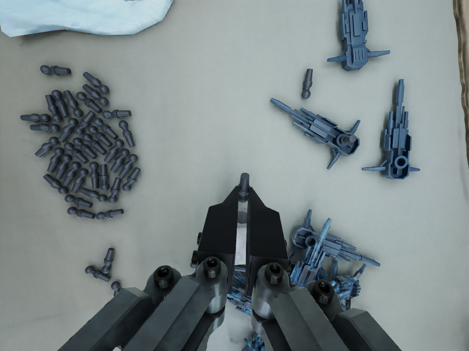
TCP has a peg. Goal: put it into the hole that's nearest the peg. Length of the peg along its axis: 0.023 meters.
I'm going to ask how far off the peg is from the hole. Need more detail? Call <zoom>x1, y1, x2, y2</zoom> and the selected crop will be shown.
<zoom>190, 140, 290, 240</zoom>
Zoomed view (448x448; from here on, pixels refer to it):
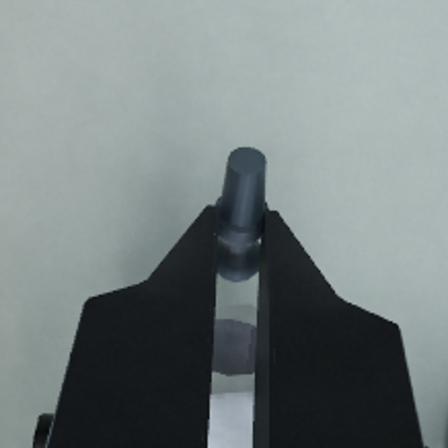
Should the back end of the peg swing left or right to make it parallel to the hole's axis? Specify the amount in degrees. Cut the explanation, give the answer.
0°
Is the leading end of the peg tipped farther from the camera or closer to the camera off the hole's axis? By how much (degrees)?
farther, 20°
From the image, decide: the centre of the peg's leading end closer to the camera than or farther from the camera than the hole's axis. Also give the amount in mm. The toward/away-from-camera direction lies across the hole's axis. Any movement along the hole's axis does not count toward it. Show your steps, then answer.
Leading end at (235, 271), hole at (229, 346)
Gap along the axis ≈ 12.4 mm
Pushed straight in, it lands at (226, 342)
Its miss has a component of 3.4 px farther from the camera
Scale that way ≈ 4.31 px/mm
Offset = 3.4 / 4.31 = 0.8 mm
Final answer: farther, 0.8 mm
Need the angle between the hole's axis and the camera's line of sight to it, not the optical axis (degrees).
52°
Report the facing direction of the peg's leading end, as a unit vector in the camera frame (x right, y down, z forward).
[-0.04, 0.67, 0.74]
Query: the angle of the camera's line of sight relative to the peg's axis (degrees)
36°
